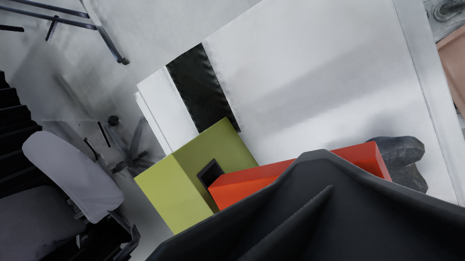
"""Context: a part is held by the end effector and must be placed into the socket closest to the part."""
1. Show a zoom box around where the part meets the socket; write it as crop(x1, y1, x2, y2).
crop(130, 91, 300, 261)
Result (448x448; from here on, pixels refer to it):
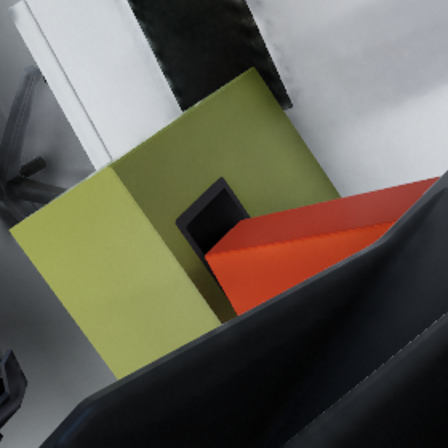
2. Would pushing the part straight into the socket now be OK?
No. Swing the part's rear end 9 deg toward the top of the picture and 4 deg further from the camera, pivoting on its leading end. Move the part 8 mm toward the top of the picture and 10 mm further from the camera. Then push it straight in.
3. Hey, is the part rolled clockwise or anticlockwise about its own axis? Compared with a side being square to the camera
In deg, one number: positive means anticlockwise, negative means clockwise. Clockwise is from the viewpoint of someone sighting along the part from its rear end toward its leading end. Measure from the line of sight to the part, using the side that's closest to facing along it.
33
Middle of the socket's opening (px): (239, 254)
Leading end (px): (248, 283)
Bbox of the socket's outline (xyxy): [184, 187, 287, 329]
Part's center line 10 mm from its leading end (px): (278, 280)
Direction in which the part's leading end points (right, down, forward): [-0.73, 0.29, 0.62]
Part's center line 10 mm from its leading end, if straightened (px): (277, 273)
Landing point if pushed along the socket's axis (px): (224, 292)
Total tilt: 10 deg
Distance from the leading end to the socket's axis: 12 mm
